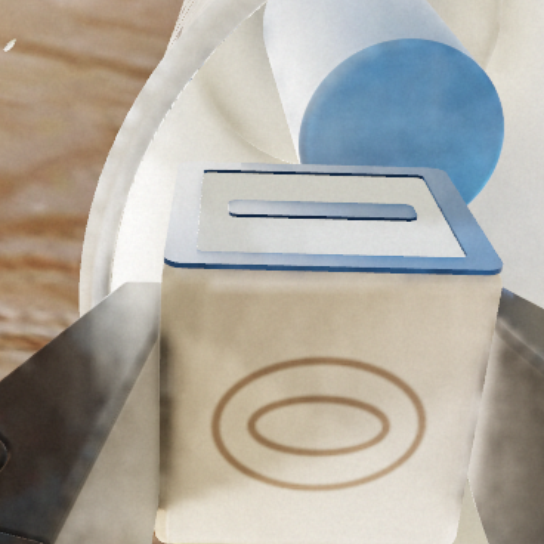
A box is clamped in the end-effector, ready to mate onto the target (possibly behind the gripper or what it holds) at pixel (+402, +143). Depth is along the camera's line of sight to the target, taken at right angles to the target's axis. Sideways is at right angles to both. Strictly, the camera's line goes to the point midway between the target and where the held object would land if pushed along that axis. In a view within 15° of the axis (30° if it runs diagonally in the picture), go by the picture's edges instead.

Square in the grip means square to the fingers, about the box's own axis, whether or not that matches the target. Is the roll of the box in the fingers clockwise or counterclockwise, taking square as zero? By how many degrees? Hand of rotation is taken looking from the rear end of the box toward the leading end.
1° clockwise

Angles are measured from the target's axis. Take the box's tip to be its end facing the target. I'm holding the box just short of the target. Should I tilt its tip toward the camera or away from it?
Toward the camera.

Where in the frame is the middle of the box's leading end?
(299, 289)

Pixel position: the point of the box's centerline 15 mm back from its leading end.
(312, 354)

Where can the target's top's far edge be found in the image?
(432, 230)

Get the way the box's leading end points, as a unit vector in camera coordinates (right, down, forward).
[-0.02, -0.44, 0.90]

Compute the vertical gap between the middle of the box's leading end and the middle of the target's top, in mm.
33

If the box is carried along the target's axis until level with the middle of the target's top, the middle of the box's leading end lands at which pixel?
(272, 173)

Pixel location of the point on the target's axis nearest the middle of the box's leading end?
(461, 253)
